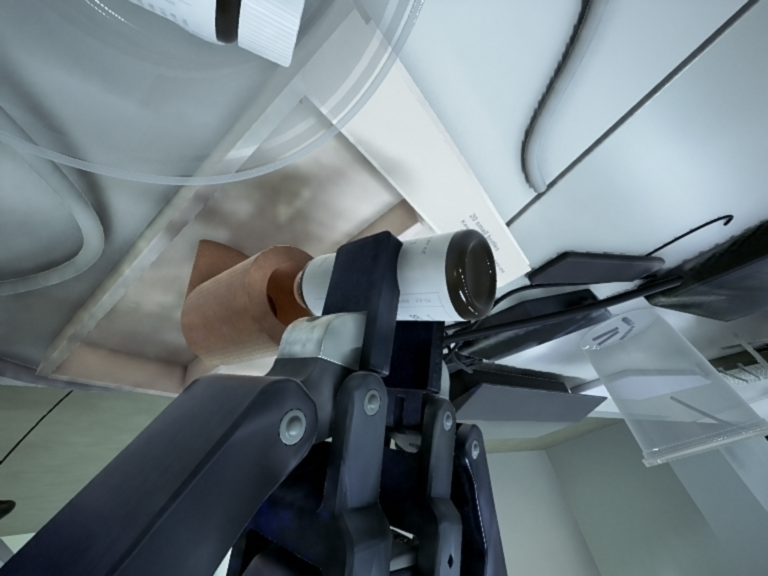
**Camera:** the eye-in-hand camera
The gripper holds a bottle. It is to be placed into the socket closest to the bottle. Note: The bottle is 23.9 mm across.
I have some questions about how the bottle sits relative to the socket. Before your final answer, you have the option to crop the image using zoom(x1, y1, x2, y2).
zoom(190, 90, 570, 470)
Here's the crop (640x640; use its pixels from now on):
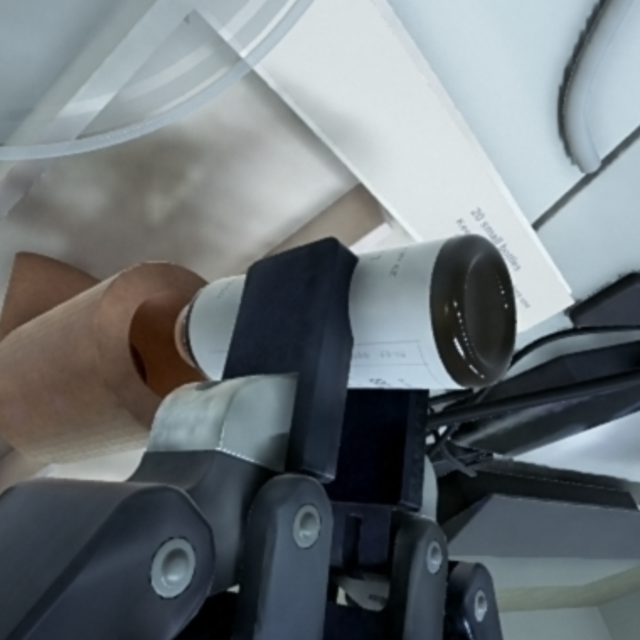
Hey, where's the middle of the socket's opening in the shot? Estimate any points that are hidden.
(180, 347)
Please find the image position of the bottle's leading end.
(203, 334)
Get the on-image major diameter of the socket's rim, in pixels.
116
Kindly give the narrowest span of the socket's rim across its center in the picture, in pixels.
91
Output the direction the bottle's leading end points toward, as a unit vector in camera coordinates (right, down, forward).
[-0.77, 0.05, 0.64]
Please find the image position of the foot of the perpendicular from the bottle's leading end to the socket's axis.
(214, 334)
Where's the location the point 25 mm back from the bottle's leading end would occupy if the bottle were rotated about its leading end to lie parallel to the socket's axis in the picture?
(283, 305)
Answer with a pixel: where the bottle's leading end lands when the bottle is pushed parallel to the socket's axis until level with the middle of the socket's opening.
(169, 347)
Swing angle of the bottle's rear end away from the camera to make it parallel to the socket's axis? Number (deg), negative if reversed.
+6.8
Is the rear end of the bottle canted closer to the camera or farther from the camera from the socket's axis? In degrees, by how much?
6.8 deg closer
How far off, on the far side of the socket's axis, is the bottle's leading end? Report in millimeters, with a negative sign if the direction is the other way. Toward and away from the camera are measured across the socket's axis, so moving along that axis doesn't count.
-3.3
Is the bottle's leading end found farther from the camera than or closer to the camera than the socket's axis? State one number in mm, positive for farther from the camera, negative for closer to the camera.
-3.3
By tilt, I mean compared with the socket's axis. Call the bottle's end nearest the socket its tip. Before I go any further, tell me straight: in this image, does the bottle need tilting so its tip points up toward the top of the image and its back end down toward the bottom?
No
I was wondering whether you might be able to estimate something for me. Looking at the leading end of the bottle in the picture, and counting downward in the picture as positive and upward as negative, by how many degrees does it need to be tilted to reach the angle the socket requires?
+9.4°
